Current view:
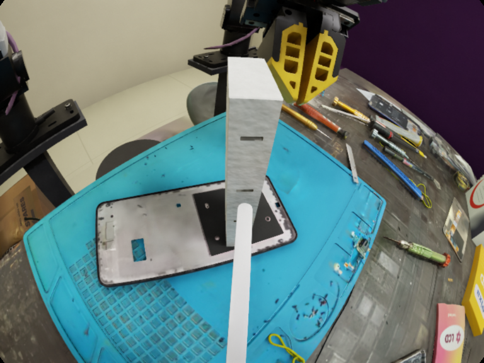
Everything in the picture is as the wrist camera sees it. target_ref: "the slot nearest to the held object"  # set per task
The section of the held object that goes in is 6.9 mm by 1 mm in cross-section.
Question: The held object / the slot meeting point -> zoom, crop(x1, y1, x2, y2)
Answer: crop(190, 170, 300, 280)
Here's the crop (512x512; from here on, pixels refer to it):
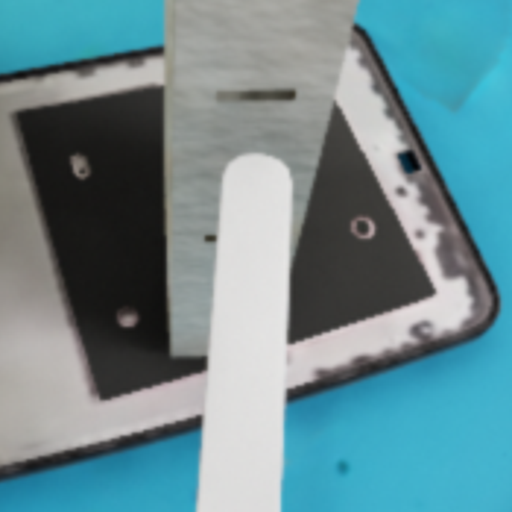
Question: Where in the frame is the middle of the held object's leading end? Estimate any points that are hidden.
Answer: [258, 155]
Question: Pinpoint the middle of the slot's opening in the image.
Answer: [255, 95]
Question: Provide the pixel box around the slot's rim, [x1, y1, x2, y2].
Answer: [215, 89, 296, 101]
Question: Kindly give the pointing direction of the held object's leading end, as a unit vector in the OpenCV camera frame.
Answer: [0.05, -0.81, 0.58]
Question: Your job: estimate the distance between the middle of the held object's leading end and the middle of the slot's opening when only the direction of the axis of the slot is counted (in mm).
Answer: 4.5 mm
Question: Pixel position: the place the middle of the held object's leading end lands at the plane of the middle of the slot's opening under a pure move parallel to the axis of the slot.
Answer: [254, 117]
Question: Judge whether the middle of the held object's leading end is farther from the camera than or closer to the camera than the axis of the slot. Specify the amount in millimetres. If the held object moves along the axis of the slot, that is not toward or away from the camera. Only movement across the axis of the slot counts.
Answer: Farther, 3.8 mm
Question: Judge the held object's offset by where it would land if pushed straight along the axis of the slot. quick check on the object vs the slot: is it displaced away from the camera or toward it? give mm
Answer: away from the camera, 3.8 mm
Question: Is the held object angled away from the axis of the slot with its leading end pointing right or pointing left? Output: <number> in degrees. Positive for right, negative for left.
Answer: +7
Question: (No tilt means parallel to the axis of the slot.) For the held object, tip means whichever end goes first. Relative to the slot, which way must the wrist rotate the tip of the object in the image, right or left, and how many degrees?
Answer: Left, 7 degrees
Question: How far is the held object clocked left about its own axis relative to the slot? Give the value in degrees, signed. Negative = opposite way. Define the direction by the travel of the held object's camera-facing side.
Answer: -1
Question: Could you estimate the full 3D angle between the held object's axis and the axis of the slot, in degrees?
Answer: 7 deg
